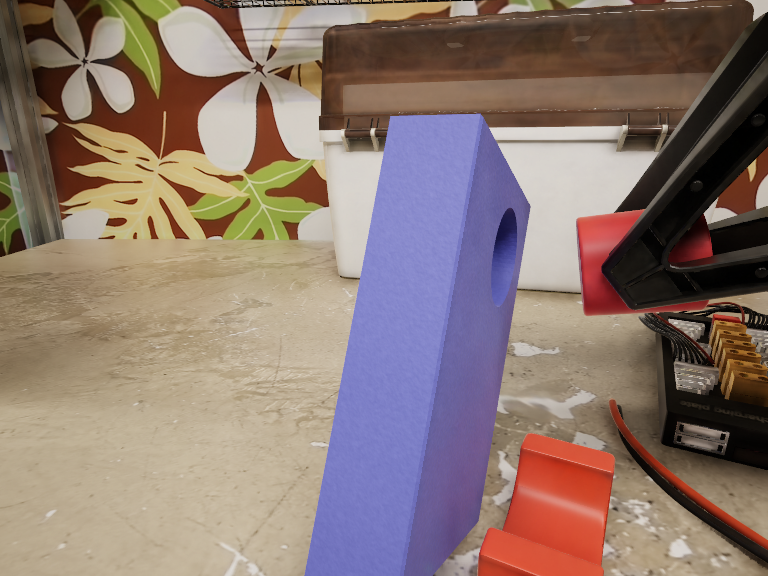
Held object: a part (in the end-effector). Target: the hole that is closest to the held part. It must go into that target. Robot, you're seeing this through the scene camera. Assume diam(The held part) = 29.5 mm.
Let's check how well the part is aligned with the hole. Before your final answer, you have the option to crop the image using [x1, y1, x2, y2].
[408, 100, 768, 460]
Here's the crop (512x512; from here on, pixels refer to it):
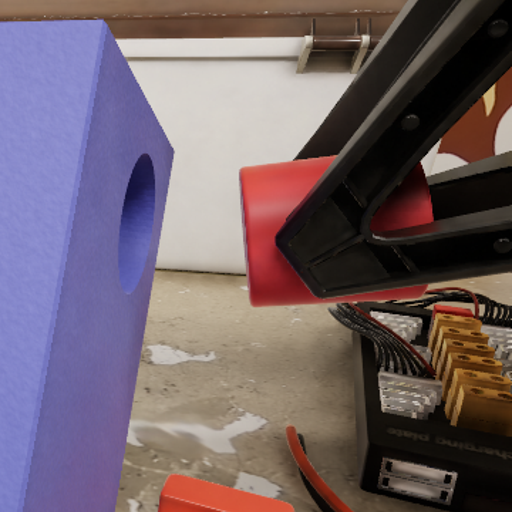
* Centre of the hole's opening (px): (138, 224)
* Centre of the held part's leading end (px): (244, 237)
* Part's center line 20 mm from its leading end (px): (352, 228)
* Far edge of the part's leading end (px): (243, 238)
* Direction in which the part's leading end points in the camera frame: [-0.93, 0.08, 0.36]
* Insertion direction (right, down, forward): [-0.89, -0.13, 0.44]
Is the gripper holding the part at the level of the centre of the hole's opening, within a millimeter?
No
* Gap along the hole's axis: 22.5 mm
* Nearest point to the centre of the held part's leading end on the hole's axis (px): (244, 235)
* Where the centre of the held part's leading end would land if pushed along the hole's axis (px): (137, 225)
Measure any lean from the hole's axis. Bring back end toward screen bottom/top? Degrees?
Toward screen bottom, 11.9°
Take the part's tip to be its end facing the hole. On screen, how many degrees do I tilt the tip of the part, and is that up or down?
11.9°, up
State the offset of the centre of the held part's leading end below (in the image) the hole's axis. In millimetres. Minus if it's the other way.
0.3
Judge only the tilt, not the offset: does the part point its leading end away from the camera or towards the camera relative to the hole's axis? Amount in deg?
6.0 degrees towards
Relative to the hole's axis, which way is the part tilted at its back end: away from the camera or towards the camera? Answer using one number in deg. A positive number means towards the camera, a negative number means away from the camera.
-6.0
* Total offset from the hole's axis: 0.5 mm
